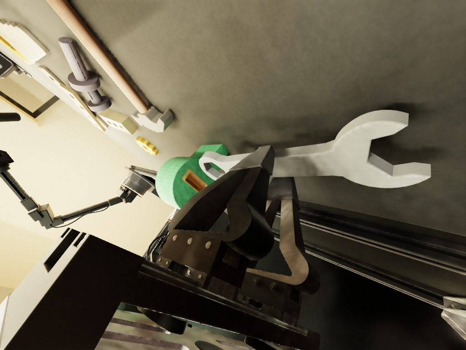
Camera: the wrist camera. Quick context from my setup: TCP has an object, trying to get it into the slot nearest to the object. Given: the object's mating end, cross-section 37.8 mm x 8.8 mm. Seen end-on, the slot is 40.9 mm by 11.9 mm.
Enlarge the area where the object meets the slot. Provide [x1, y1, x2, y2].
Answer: [160, 20, 370, 230]
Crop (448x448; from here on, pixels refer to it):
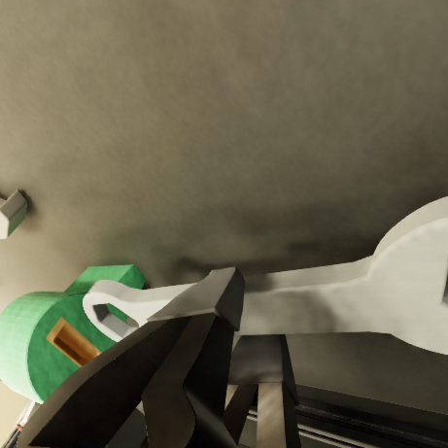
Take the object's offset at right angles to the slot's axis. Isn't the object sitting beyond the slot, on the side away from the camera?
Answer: No
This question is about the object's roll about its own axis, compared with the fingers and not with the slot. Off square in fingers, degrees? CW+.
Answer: +5°
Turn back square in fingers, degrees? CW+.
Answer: -5°
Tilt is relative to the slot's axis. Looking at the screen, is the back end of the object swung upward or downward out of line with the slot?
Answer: upward
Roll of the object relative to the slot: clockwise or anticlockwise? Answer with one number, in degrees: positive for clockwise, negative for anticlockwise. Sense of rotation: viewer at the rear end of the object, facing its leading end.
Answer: 5
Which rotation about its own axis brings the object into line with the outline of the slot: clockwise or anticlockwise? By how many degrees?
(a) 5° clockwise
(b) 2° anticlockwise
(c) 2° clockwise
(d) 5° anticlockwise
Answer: d
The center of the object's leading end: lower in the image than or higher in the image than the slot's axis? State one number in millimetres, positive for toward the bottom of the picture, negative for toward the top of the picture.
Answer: -20
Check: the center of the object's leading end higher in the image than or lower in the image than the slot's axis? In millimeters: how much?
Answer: 20 mm higher
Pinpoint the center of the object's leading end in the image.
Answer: (98, 318)
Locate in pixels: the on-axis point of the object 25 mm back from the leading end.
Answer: (130, 315)
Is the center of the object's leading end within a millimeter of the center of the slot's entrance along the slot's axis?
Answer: No
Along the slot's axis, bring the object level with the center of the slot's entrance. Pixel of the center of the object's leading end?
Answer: (74, 315)
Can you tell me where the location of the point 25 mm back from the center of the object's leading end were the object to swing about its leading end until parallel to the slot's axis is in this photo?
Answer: (129, 322)
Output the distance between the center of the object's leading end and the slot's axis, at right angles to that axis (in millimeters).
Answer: 22
